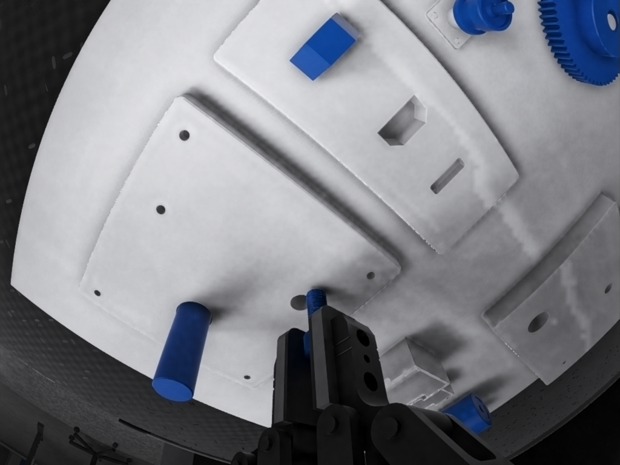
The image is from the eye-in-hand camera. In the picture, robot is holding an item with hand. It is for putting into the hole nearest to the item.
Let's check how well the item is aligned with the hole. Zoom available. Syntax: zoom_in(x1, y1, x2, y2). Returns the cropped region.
zoom_in(260, 230, 360, 330)
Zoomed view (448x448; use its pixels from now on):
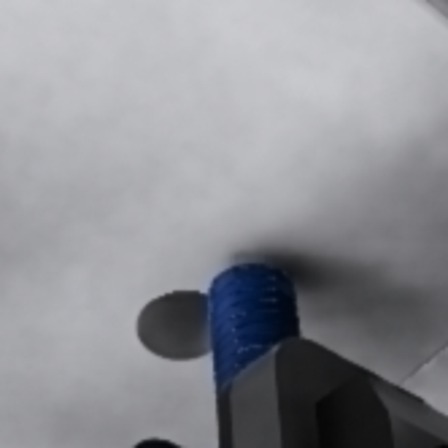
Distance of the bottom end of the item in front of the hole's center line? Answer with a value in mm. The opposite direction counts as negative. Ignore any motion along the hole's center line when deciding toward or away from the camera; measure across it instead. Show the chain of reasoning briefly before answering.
Leading end at [250, 288], hole at [183, 326]
Gap along the axis ≈ 1.5 mm
Pushed straight in, it lands at [249, 278]
Its miss has a component of 42.2 px toward the viewer
Scale that way ≈ 7.94 px/mm
Offset = 42.2 / 7.94 = 5.3 mm
Answer: 5.3
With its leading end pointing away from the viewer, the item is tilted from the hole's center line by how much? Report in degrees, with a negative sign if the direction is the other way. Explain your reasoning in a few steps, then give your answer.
Leading end at [250, 288]
10 mm back along its center line: [260, 375]
If it were straight, that would be at [260, 360]
The difference has a component of 16.1 px away from the viewer
At about 8.19 px/mm, that's 16.1 / 8.19 = 2.0 mm
Its back end leans asin(2.0 / 10) = 12° that way, so its leading end points toward the viewer
Answer: -12
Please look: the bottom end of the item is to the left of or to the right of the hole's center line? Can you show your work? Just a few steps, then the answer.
Leading end at [250, 288], hole at [183, 326]
Gap along the axis ≈ 1.5 mm
Pushed straight in, it lands at [249, 278]
Its miss has a component of 70.1 px to the right
Scale that way ≈ 10.45 px/mm
Offset = 70.1 / 10.45 = 6.7 mm
Answer: right
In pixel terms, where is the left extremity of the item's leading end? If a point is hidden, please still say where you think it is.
[206, 292]
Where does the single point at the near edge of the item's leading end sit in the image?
[248, 260]
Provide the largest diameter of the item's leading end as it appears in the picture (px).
88 px
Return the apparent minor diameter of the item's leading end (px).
55 px
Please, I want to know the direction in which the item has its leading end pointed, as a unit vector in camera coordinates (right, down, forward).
[-0.07, -0.64, 0.77]
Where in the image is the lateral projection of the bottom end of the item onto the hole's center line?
[184, 337]
